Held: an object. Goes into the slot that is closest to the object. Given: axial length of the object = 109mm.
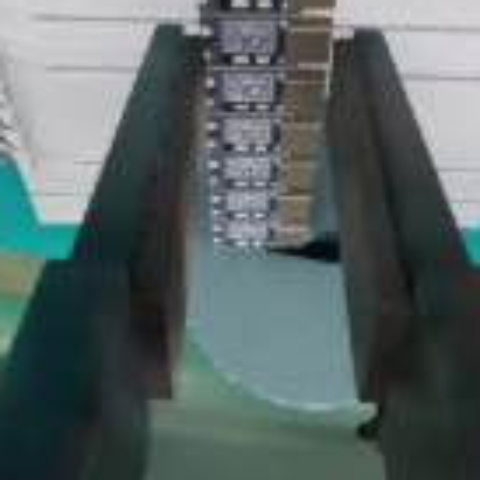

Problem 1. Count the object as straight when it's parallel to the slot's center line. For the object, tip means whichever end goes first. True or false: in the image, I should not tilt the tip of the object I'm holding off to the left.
False

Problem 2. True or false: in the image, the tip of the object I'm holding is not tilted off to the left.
True

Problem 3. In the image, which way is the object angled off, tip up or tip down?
Tip down

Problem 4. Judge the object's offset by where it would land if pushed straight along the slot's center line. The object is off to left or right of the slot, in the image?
Left

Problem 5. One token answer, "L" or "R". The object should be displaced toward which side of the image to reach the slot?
R
